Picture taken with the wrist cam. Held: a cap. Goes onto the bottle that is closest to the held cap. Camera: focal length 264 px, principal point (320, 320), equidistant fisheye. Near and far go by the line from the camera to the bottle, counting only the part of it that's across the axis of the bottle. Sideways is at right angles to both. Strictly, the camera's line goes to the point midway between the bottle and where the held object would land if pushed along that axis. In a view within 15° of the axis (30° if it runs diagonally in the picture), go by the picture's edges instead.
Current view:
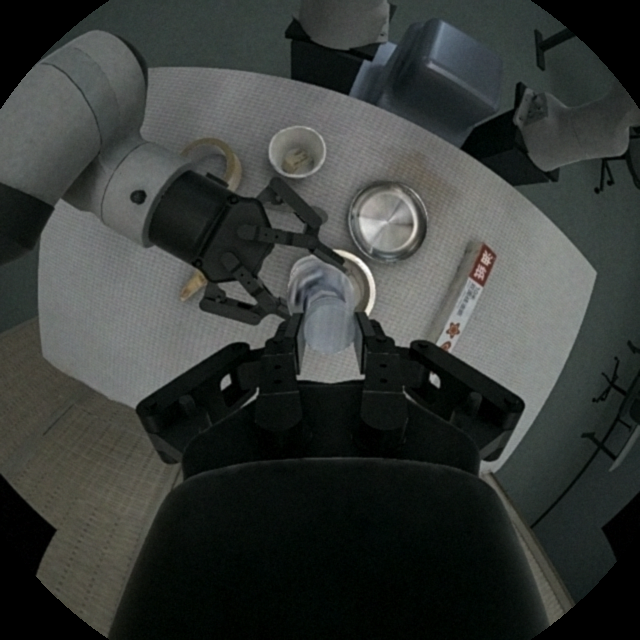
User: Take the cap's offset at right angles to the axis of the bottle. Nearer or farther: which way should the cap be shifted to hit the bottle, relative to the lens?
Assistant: Nearer
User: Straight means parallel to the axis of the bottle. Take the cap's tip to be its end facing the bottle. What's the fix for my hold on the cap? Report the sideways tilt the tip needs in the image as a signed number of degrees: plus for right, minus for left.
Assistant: -7°
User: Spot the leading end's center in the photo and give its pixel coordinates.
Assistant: (329, 321)
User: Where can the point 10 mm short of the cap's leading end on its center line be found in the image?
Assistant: (329, 327)
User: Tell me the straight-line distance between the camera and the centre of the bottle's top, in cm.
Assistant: 17.6 cm
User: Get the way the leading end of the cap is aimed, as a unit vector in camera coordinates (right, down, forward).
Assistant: [0.02, -0.36, 0.93]
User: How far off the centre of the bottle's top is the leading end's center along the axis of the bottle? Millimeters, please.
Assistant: 11 mm
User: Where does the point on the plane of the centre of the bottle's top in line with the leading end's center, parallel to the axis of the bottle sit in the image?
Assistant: (327, 316)
